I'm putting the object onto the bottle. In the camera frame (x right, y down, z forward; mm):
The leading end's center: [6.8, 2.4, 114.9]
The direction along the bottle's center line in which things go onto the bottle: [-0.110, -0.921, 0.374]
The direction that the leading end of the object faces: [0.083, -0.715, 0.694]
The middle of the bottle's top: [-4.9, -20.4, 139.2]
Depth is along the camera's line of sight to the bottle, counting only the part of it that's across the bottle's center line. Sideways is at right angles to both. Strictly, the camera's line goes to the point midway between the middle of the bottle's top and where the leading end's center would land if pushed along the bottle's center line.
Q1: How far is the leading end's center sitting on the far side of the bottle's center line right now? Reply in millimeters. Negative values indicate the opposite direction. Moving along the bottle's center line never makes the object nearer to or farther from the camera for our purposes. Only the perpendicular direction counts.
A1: -13
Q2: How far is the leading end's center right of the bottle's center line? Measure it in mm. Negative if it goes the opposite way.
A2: 9
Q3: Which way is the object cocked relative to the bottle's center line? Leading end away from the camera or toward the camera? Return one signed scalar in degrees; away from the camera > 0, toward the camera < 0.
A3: 23
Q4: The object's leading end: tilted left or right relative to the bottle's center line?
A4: Right
